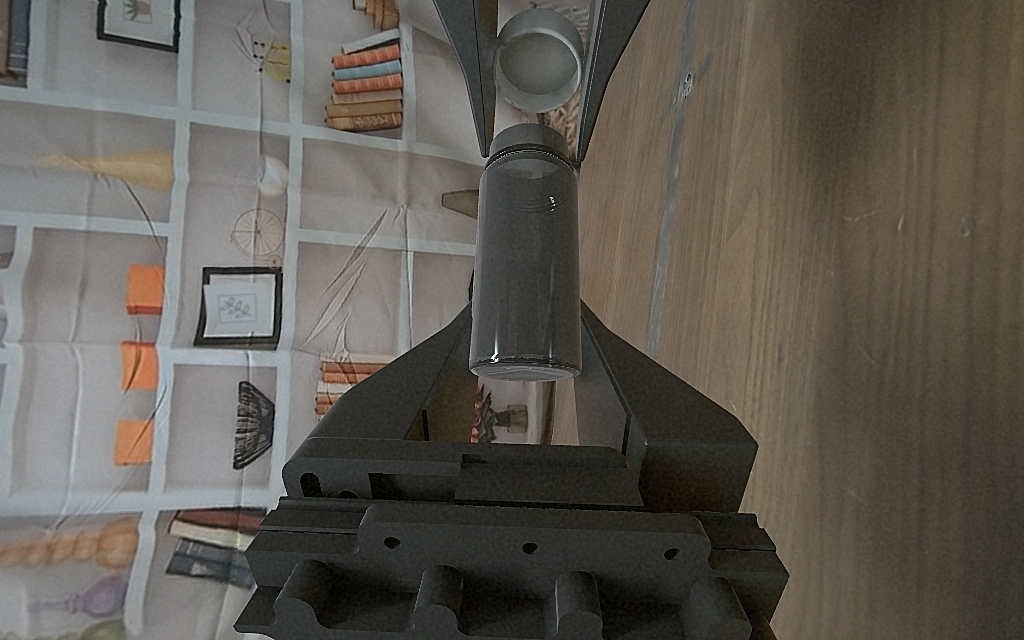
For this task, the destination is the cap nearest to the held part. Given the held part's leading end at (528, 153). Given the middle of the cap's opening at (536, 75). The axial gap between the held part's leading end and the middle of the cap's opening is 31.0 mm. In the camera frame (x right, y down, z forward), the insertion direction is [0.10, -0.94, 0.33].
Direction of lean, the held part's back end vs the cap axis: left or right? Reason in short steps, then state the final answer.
Leading end at (528, 153)
50 mm back along its center line: (526, 273)
If it were straight, that would be at (516, 270)
The difference has a component of 10.8 px right
At about 2.9 px/mm, that's 10.8 / 2.9 = 3.7 mm
Its back end leans asin(3.7 / 50) = 4° that way, so its leading end points left
Answer: Right
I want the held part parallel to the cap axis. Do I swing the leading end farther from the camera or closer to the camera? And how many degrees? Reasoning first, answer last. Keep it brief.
Leading end at (528, 153)
50 mm back along its center line: (526, 273)
If it were straight, that would be at (516, 270)
The difference has a component of 2.2 px farther from the camera
At about 1.29 px/mm, that's 2.2 / 1.29 = 1.7 mm
Its back end leans asin(1.7 / 50) = 2° that way, so its leading end points closer to the camera
Answer: 2 degrees farther
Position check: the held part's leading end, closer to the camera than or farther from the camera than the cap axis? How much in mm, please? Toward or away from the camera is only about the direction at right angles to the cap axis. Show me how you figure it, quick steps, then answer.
Leading end at (528, 153), cap at (536, 75)
Gap along the axis ≈ 31.0 mm
Pushed straight in, it lands at (535, 93)
Its miss has a component of 17.7 px farther from the camera
Scale that way ≈ 2.25 px/mm
Offset = 17.7 / 2.25 = 7.9 mm
Answer: 7.9 mm farther
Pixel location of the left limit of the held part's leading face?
(489, 151)
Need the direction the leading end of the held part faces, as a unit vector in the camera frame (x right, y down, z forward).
[0.03, -0.96, 0.29]
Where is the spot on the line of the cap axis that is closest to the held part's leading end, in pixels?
(529, 137)
